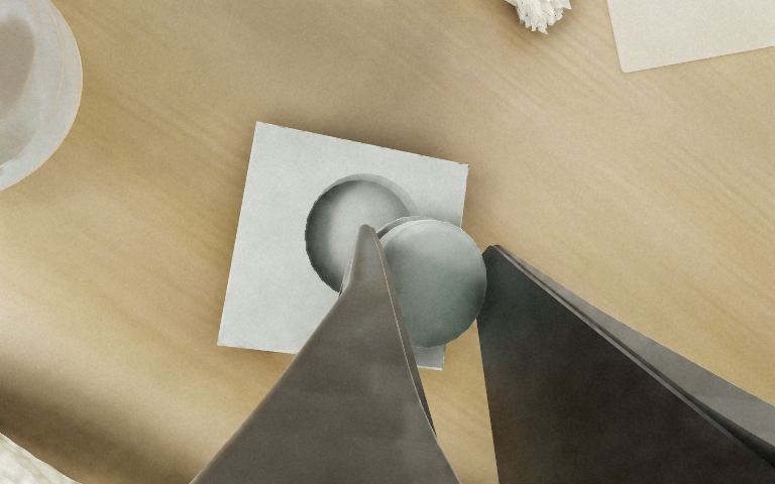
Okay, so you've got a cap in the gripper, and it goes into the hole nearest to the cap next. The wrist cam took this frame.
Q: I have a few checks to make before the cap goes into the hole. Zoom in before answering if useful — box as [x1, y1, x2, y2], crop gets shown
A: [270, 80, 610, 420]
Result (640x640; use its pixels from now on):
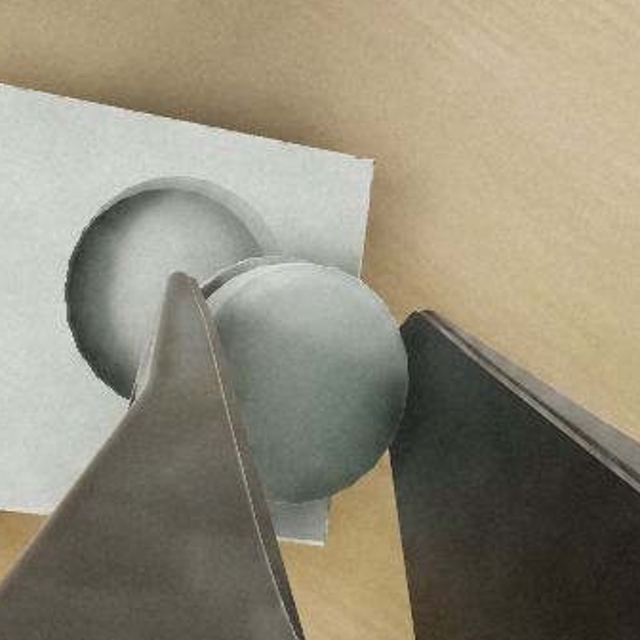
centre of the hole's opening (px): (179, 292)
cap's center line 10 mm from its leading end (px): (295, 382)
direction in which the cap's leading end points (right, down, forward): [-0.27, -0.06, 0.96]
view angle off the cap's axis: 20°
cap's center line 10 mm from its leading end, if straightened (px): (291, 372)
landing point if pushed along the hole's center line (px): (264, 372)
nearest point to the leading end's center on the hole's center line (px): (183, 291)
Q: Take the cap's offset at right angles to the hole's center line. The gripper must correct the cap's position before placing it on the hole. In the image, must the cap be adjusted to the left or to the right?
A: To the left
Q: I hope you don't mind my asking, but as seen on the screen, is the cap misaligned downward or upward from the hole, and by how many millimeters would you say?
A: Downward, 11 mm
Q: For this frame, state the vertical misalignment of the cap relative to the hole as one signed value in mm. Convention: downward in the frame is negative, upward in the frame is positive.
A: -11 mm
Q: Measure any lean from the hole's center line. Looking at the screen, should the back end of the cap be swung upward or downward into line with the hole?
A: upward
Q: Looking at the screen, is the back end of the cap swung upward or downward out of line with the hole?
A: downward
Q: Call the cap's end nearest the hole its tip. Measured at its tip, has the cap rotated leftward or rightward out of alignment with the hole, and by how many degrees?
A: Leftward, 4°
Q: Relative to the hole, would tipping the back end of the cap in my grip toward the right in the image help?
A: No
